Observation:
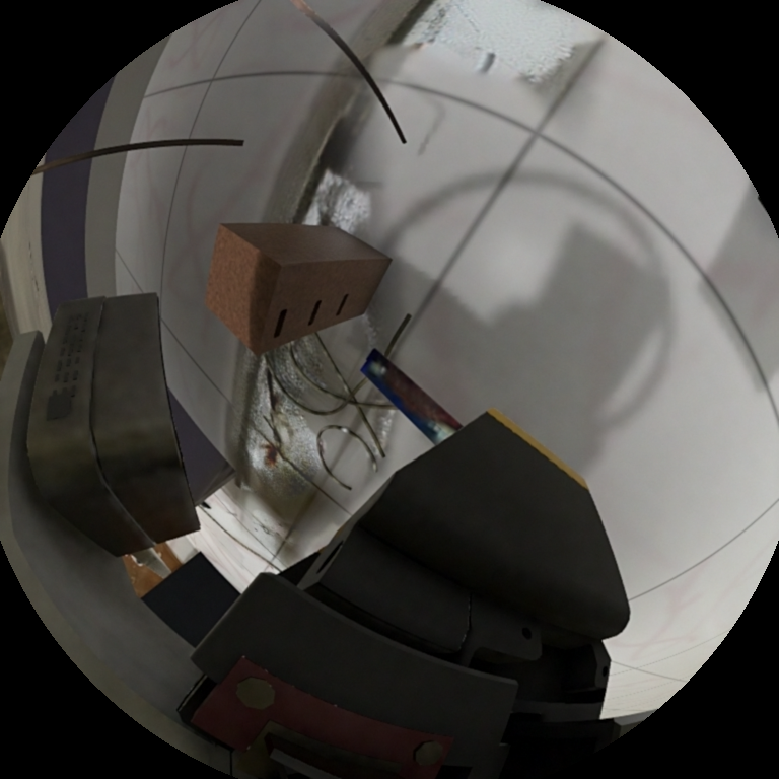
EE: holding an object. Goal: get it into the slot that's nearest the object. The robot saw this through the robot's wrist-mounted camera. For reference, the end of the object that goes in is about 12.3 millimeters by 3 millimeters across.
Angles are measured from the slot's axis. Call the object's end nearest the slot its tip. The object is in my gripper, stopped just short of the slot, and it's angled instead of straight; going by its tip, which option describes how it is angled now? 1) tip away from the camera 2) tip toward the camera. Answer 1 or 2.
1
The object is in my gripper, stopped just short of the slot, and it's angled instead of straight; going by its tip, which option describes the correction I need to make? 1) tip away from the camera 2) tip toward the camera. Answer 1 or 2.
2
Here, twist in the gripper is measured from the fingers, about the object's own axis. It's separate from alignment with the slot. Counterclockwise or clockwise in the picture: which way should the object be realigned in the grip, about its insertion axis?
counterclockwise
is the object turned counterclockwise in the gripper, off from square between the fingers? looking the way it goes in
no
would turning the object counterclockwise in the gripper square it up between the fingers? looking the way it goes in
yes
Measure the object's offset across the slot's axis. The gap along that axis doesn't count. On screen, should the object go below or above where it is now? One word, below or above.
above
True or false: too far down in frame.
True
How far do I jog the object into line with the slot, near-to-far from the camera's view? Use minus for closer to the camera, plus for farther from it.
+1.7 mm
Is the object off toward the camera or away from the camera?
toward the camera
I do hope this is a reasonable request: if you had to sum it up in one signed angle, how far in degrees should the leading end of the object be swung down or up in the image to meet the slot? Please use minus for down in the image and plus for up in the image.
-5°
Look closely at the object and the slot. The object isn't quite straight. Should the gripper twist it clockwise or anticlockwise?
anticlockwise
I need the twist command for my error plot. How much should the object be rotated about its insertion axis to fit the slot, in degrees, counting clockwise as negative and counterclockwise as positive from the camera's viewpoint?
15°
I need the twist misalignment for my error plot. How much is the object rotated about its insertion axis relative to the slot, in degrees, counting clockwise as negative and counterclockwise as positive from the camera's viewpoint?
-15°
